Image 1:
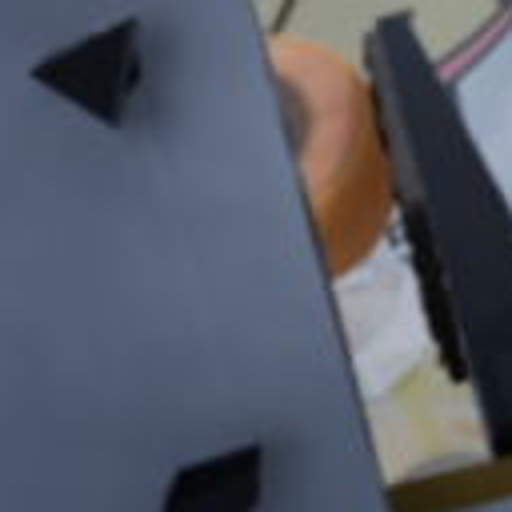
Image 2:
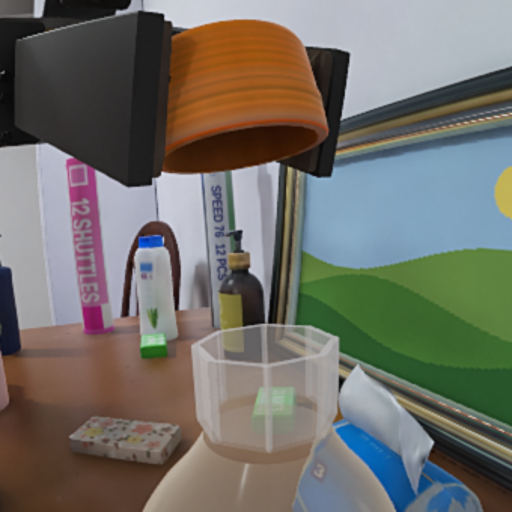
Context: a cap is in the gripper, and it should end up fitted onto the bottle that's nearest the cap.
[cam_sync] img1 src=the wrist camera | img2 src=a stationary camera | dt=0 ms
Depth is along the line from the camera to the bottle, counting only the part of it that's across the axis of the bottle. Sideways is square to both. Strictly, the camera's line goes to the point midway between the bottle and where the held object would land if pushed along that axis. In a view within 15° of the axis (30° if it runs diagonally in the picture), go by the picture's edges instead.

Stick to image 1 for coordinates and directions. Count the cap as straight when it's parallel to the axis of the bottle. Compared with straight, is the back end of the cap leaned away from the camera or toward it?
Toward the camera

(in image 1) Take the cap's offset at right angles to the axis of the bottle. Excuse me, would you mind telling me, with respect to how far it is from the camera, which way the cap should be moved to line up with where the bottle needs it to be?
Farther from the camera
